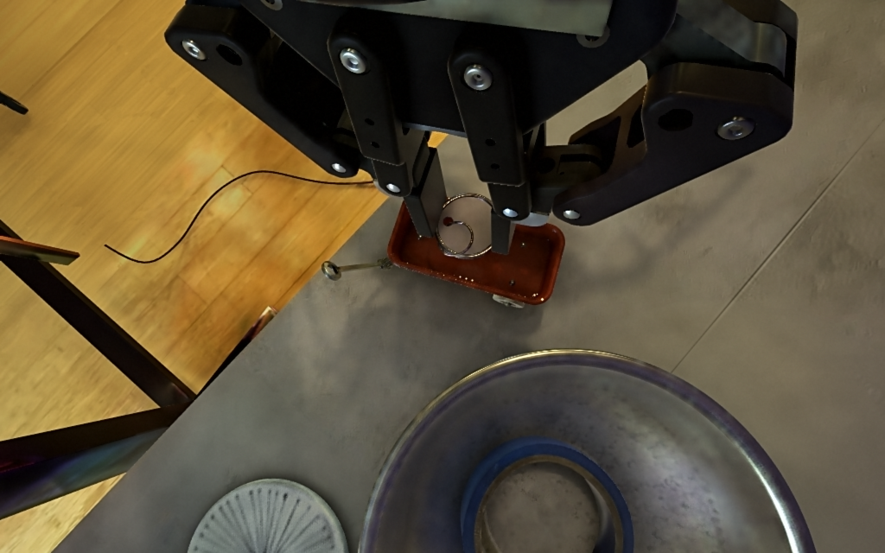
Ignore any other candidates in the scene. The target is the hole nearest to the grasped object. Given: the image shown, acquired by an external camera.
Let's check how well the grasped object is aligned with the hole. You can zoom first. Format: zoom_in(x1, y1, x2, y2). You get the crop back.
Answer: zoom_in(280, 80, 610, 410)
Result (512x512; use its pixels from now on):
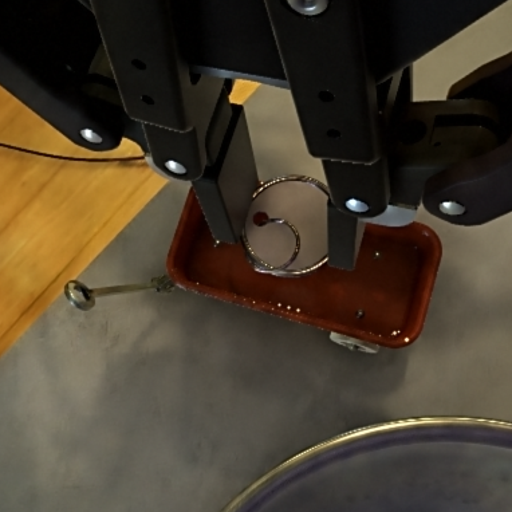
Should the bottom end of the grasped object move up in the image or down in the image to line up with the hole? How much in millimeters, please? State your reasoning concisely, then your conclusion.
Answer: Lower end at [288, 228], hole at [302, 255]
Gap along the axis ≈ 59.4 mm
Pushed straight in, it lands at [291, 273]
Its miss has a component of 18.2 px down in the image
Scale that way ≈ 2.56 px/mm
Offset = 18.2 / 2.56 = 7.1 mm
Final answer: 7.1 mm up
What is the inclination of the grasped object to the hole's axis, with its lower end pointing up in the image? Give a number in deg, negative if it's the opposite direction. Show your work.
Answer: Lower end at [288, 228]
10 mm back along its center line: [286, 212]
If it were straight, that would be at [288, 217]
The difference has a component of 4.5 px up in the image
At about 3.56 px/mm, that's 4.5 / 3.56 = 1.3 mm
Its top leans asin(1.3 / 10) = 7° that way, so its lower end points down in the image
Final answer: -7
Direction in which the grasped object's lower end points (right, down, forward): [0.12, 0.29, 0.95]
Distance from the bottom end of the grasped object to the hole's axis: 8.4 mm
